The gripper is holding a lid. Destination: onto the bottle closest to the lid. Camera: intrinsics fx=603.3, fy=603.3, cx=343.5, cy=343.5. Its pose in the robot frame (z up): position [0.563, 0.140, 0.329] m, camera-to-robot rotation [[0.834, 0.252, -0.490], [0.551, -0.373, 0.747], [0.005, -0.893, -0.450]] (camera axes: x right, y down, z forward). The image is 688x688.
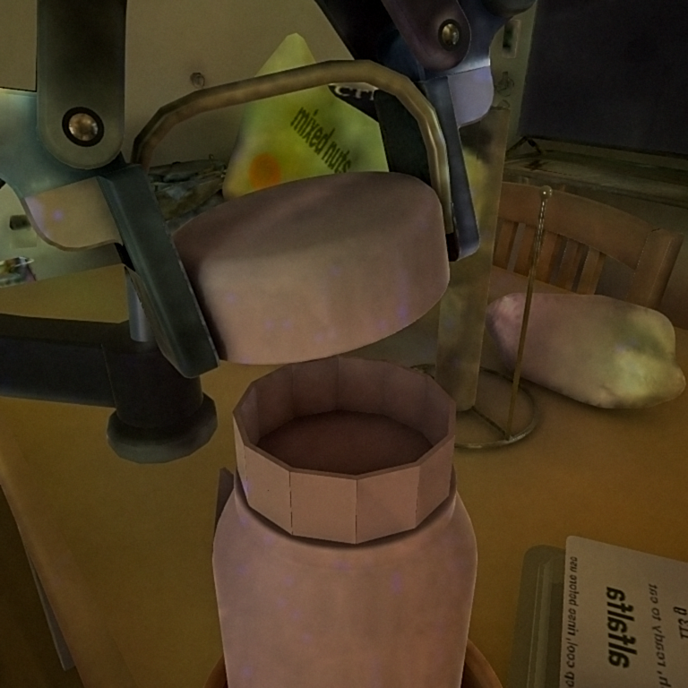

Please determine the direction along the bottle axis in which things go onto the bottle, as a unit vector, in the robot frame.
[0.00, 0.00, -1.00]
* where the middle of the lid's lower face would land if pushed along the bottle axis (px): (317, 398)
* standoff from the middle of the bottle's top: 27 mm
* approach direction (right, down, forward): [-0.01, 0.89, 0.45]
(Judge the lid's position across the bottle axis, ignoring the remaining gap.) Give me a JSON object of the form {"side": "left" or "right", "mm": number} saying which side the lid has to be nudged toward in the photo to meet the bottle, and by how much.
{"side": "right", "mm": 7}
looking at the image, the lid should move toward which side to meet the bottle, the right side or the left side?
the right side
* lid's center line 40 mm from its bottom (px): (270, 107)
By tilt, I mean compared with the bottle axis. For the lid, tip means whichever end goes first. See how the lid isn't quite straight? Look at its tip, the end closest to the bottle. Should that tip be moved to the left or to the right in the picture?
Left
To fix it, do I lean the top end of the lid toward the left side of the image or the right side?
Right side
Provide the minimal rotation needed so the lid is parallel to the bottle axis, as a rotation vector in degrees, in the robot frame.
[-8, 8, 0]
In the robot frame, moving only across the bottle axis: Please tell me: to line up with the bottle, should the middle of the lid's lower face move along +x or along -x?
+x
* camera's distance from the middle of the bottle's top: 14.4 cm
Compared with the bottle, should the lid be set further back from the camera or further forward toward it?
Further forward
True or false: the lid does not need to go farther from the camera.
True
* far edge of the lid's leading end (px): (317, 248)
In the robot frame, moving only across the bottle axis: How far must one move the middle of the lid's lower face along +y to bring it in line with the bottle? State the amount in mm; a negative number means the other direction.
0
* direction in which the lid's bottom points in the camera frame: [0.19, 0.86, 0.48]
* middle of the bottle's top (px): (345, 407)
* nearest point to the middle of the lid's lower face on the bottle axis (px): (346, 301)
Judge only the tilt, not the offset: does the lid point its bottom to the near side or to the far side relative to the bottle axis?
far side
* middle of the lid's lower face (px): (316, 294)
